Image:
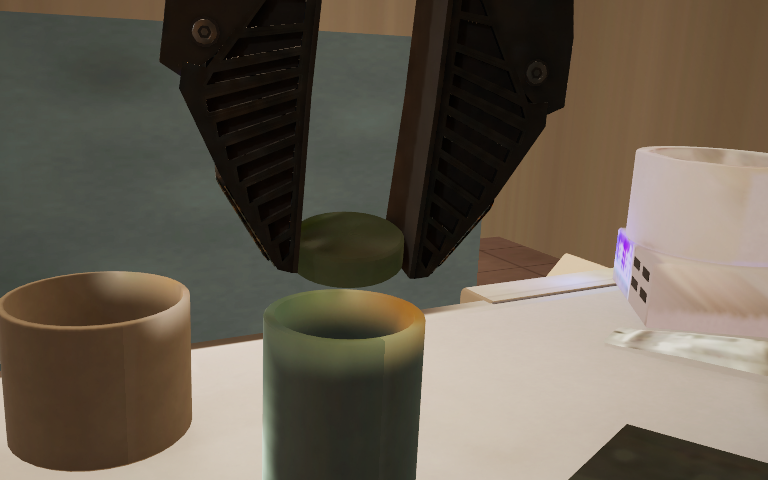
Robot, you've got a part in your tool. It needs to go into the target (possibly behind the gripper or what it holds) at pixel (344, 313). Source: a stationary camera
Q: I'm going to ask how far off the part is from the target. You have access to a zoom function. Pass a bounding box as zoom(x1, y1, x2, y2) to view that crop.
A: zoom(190, 130, 490, 430)
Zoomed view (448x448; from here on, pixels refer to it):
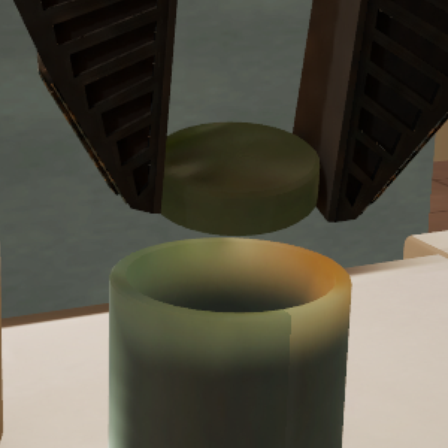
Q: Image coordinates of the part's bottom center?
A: (233, 195)
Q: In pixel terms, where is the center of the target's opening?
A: (231, 273)
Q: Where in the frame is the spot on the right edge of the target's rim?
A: (336, 276)
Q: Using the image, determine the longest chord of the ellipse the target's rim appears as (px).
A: 209 px
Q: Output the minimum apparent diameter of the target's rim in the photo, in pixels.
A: 71 px
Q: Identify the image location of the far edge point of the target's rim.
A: (232, 241)
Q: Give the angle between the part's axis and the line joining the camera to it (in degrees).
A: 62 degrees
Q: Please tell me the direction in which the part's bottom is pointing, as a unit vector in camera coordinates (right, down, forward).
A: [-0.05, 0.90, 0.44]
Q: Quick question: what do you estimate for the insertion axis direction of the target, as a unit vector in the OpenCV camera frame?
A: [-0.05, 0.97, 0.24]
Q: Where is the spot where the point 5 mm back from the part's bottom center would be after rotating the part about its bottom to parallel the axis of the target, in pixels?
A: (235, 164)
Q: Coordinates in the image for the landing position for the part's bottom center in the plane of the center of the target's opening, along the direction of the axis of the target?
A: (231, 273)
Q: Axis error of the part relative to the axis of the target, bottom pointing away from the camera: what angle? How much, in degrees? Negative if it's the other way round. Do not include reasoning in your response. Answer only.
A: 12
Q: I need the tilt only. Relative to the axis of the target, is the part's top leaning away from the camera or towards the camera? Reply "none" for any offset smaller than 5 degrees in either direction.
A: Towards
